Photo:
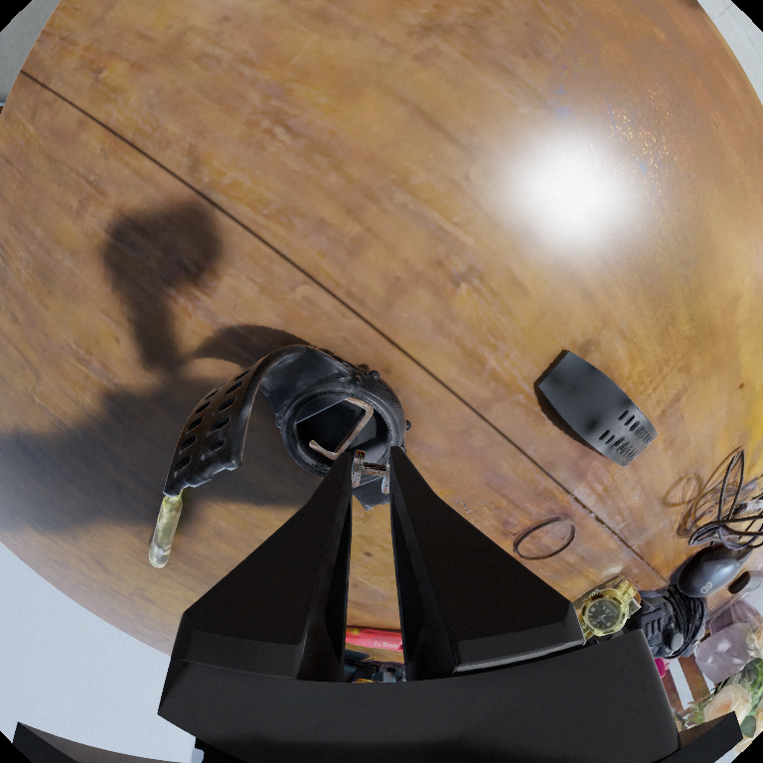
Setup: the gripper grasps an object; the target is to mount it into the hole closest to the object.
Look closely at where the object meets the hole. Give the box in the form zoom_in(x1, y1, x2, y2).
zoom_in(220, 330, 510, 620)
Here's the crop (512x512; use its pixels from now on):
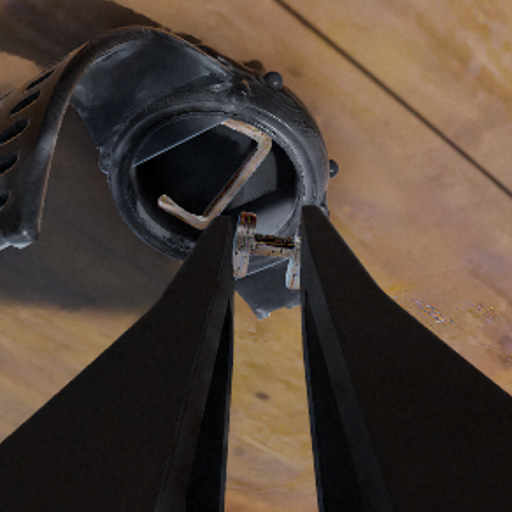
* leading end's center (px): (271, 246)
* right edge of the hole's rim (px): (299, 199)
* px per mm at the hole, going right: 4.8
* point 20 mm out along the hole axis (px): (202, 255)
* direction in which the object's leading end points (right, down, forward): [-0.03, -0.35, 0.94]
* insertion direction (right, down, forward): [0.01, -0.47, 0.88]
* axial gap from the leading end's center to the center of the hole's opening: 17.1 mm
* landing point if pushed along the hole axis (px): (273, 191)

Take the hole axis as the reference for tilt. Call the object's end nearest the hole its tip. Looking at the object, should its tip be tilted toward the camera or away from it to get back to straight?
toward

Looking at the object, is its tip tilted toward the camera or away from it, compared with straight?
away

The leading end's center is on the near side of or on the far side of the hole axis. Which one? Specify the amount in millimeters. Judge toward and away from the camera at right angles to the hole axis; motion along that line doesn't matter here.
near side, 1.6 mm

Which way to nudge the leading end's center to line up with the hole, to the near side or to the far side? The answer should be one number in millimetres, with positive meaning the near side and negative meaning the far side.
-1.6
